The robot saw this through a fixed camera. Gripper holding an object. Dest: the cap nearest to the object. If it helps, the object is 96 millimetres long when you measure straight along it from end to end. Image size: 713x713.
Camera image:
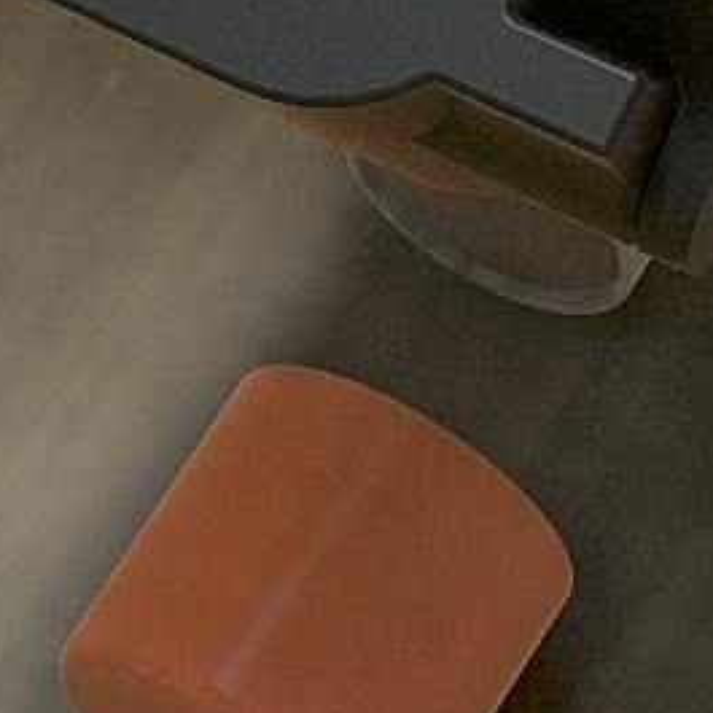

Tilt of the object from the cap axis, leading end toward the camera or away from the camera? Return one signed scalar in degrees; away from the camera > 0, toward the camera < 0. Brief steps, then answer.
Leading end at (483, 209)
10 mm back along its center line: (549, 108)
If it were straight, that would be at (550, 109)
The difference has a component of 0.1 px away from the camera
At about 6.21 px/mm, that's 0.1 / 6.21 = 0.0 mm
Its rear end leans asin(0.0 / 10) = 0° that way
Final answer: 0
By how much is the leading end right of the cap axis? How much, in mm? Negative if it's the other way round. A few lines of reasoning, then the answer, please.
Leading end at (483, 209), cap at (403, 488)
Gap along the axis ≈ 23.1 mm
Pushed straight in, it lands at (321, 451)
Its miss has a component of 89.1 px left
Scale that way ≈ 14.17 px/mm
Offset = 89.1 / 14.17 = 6.3 mm
Final answer: -6.3
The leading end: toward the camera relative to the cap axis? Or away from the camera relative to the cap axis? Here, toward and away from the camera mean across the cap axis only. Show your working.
Leading end at (483, 209), cap at (403, 488)
Gap along the axis ≈ 23.1 mm
Pushed straight in, it lands at (321, 451)
Its miss has a component of 15.2 px away from the camera
Scale that way ≈ 5.06 px/mm
Offset = 15.2 / 5.06 = 3.0 mm
Final answer: away
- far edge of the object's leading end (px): (446, 268)
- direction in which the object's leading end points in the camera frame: [-0.53, 0.75, -0.38]
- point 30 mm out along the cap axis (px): (611, 171)
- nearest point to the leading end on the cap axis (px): (565, 241)
